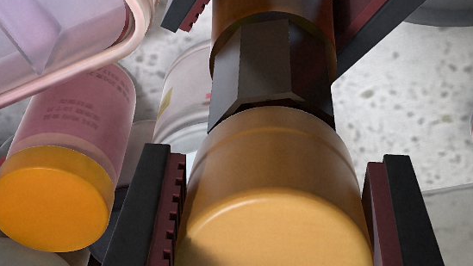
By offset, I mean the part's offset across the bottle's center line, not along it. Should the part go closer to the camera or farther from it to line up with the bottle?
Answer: Closer
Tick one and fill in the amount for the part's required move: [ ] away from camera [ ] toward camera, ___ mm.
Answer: Toward camera, 2.5 mm
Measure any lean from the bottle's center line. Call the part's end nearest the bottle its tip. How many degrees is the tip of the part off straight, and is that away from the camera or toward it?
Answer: 12°, away from the camera
